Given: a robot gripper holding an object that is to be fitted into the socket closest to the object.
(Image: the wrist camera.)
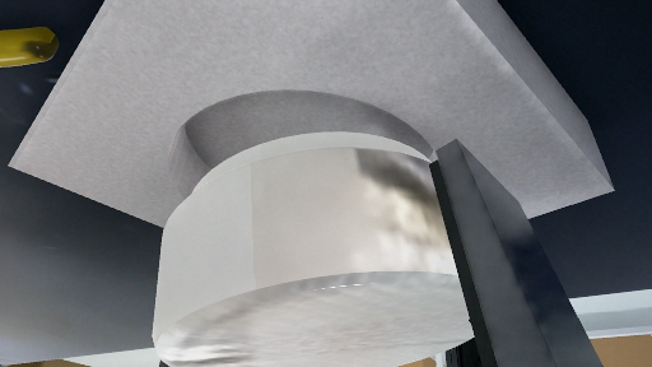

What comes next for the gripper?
Tilt the object's rear end 10° to the left, pivoting on its leading end. Shift the object 4 mm to the left and 5 mm away from the viewer. Then guide it straight in.
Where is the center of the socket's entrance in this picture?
[305, 189]
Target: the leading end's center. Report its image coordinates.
[317, 217]
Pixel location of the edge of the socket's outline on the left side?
[170, 177]
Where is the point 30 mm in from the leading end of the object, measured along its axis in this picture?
[333, 341]
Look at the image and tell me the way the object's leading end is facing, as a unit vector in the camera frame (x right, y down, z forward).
[-0.12, -0.81, 0.57]
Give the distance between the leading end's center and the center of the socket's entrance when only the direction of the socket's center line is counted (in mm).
11 mm
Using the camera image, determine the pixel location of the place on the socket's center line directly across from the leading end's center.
[301, 225]
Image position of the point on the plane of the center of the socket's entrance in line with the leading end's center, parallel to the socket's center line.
[320, 179]
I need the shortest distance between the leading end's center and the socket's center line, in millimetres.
6 mm
